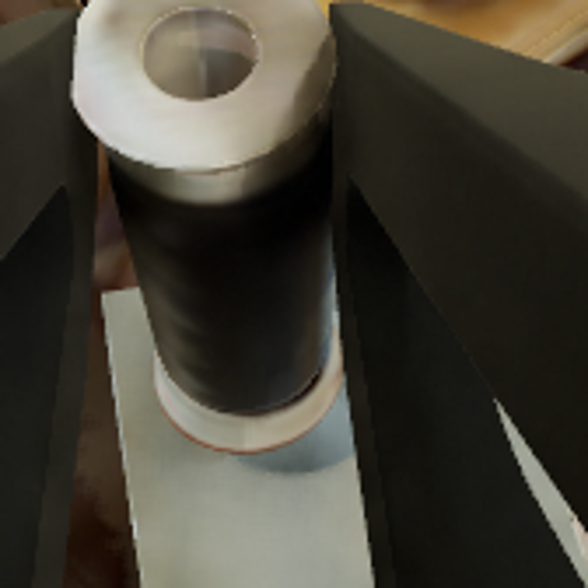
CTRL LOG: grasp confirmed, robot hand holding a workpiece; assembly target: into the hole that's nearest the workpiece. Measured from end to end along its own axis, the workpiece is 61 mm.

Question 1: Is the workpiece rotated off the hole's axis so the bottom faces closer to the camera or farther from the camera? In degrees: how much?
0°
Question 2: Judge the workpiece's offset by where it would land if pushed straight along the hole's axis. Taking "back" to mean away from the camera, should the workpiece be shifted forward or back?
back
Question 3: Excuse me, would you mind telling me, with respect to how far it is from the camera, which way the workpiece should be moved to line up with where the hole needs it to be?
Farther from the camera
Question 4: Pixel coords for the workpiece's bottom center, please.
(247, 374)
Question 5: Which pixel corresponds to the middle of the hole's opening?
(292, 387)
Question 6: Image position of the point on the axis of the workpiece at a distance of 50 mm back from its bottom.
(205, 144)
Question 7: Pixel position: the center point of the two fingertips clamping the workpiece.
(208, 84)
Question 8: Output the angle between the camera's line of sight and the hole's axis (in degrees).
20°
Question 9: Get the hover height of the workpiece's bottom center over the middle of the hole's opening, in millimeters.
13.9 mm
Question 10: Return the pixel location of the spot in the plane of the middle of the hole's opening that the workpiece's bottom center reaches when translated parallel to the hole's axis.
(254, 412)
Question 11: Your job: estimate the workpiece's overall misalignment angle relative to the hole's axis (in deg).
0°
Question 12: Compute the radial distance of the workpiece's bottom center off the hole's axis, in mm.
5.7 mm
